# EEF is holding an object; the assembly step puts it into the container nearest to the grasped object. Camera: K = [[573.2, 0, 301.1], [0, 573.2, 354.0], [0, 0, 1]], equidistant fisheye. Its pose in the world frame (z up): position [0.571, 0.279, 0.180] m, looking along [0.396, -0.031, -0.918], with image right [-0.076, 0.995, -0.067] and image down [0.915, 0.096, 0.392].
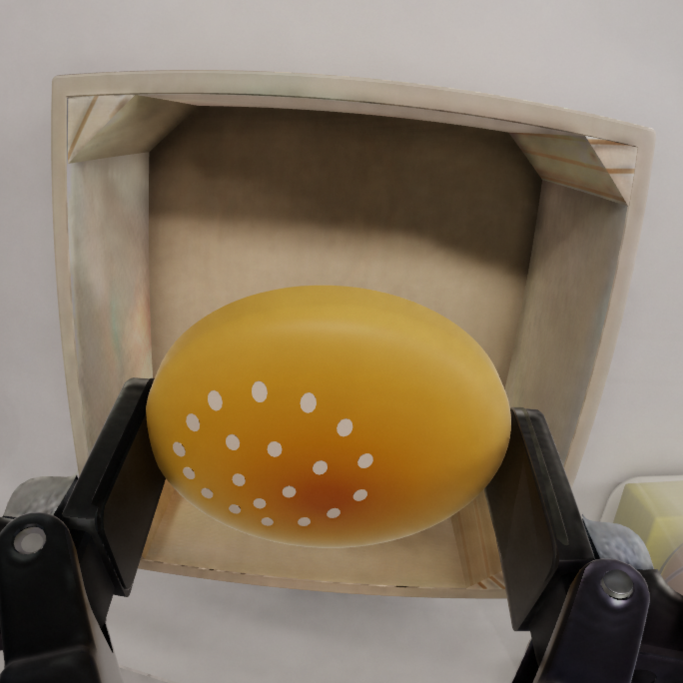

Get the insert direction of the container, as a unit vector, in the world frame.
[0.00, 0.00, -1.00]

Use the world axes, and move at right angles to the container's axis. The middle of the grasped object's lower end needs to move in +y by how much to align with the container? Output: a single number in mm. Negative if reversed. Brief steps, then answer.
Move right ≈ 0.5 mm, along [-0.06, 1.00, 0.00]
Move away from the camera ≈ 1.6 mm, along [1.00, 0.06, 0.00]
y: 0.5 × 1.0 + 1.6 × 0.06 = 0.6 mm
Answer: +0.6

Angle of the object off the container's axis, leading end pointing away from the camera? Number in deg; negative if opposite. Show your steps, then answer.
If it were straight, the object would be seen about 30° from end-on
It's seen about 50° from end-on
Its tail end leans 50 - 30 = 20° away from the camera, so its leading end points towards the camera
Answer: -20

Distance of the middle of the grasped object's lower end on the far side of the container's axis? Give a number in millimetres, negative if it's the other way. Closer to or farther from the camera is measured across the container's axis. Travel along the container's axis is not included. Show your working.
Leading end at (328, 420), container at (332, 385)
Gap along the axis ≈ 18.8 mm
Pushed straight in, it lands at (330, 379)
Its miss has a component of 6.3 px towards the camera
Scale that way ≈ 3.99 px/mm
Offset = 6.3 / 3.99 = 1.6 mm
Answer: -1.6

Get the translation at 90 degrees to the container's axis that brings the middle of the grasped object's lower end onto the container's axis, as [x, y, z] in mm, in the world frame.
[1.5, 0.6, 0.0]

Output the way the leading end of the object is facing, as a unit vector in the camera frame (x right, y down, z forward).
[0.07, -0.69, 0.72]

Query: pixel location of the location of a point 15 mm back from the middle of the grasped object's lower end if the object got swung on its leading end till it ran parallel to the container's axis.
(325, 463)
